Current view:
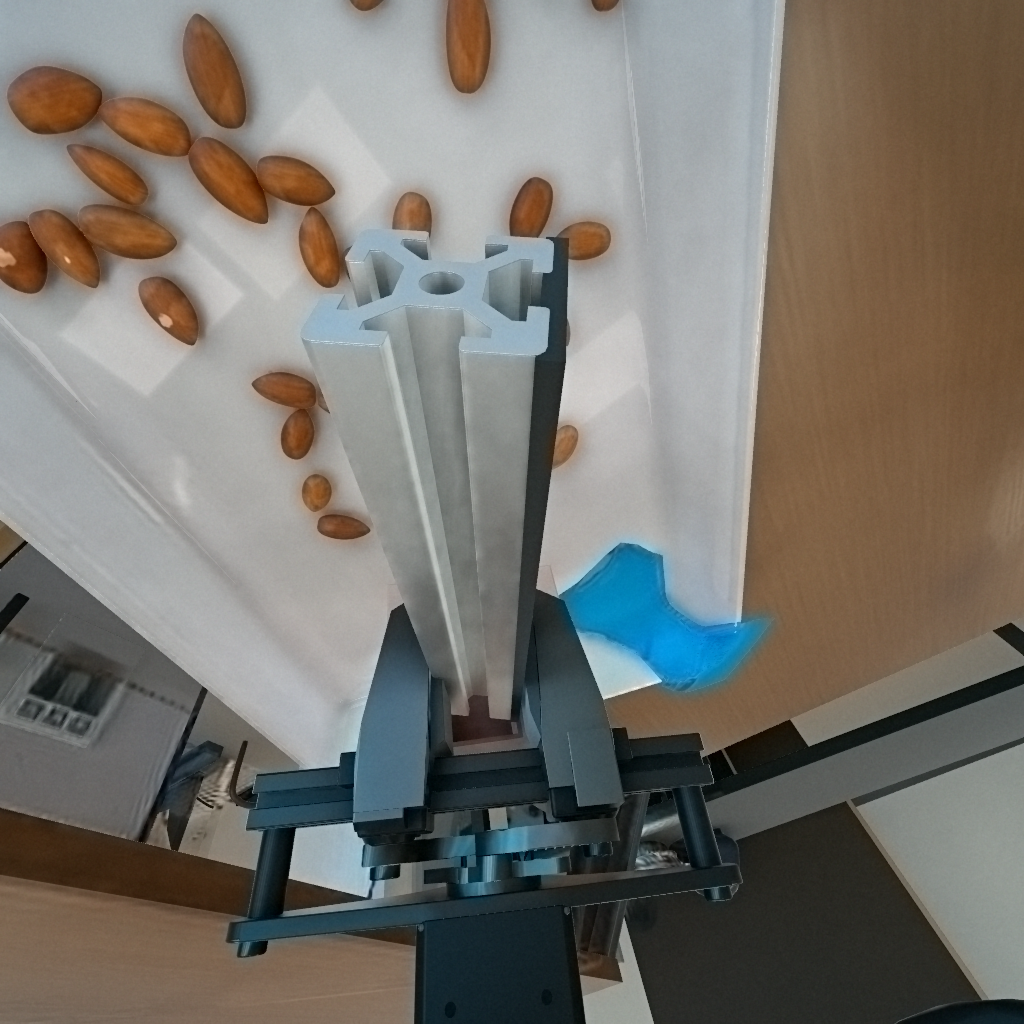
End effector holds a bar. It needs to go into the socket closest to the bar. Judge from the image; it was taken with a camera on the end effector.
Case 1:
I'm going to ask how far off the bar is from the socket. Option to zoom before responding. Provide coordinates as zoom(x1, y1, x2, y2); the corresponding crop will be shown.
zoom(310, 540, 590, 820)
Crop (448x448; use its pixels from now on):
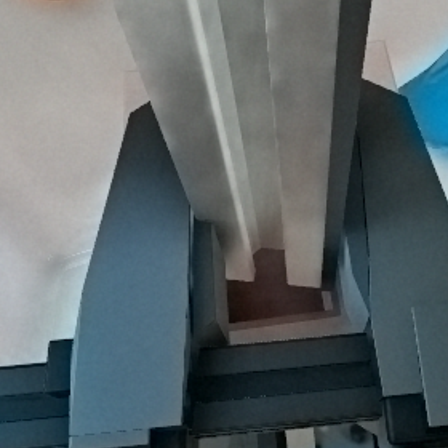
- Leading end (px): (281, 227)
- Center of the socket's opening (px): (262, 256)
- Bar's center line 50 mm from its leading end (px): (271, 116)
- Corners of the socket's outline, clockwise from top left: (198, 207), (313, 190), (332, 309), (205, 330)
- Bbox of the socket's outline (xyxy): [198, 190, 332, 330]
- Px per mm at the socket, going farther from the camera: 5.0
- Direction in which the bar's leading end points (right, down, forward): [-0.02, 0.59, 0.81]
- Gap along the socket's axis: 15.0 mm
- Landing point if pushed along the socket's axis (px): (282, 255)
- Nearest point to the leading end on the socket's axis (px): (260, 228)

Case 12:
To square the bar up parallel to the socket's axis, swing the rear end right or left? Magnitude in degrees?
Right, 1 degree

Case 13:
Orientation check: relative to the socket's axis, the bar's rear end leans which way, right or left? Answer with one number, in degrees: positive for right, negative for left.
-1

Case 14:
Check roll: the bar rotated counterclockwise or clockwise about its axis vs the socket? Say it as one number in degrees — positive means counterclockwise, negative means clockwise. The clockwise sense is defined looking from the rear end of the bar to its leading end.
-14

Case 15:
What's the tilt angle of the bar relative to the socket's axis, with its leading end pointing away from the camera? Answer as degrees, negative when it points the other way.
4

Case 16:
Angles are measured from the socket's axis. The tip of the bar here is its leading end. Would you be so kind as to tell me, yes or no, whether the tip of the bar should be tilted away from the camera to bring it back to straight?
No

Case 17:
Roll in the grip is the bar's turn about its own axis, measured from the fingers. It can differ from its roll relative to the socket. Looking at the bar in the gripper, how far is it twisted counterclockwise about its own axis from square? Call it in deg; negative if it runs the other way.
-10
